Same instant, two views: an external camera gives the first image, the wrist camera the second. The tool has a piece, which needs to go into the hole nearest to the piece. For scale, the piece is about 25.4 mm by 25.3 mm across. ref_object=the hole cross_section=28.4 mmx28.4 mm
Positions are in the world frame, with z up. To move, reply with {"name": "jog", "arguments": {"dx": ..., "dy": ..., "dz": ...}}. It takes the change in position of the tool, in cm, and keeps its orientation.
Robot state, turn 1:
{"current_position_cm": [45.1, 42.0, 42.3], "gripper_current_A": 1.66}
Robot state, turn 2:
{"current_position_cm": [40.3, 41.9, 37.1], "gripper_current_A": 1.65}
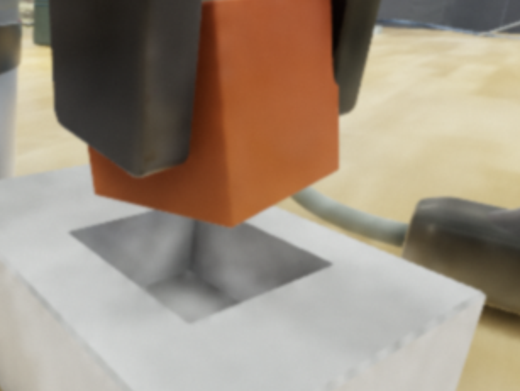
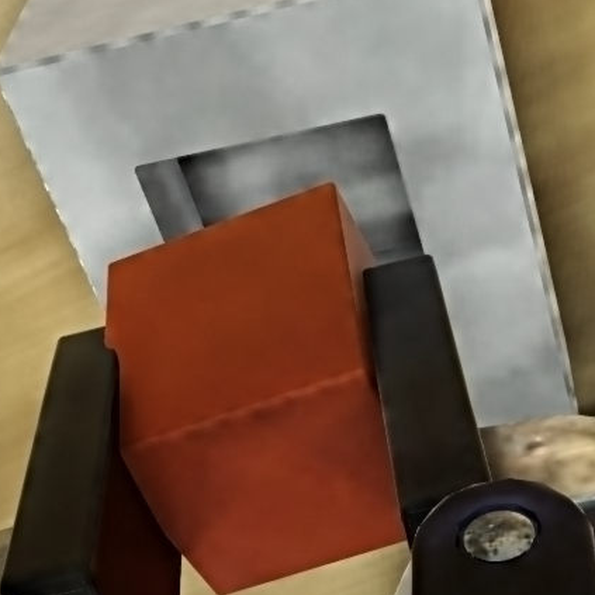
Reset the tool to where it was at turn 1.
{"name": "jog", "arguments": {"dx": 4.8, "dy": 0.1, "dz": 5.2}}
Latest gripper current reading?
1.65 A
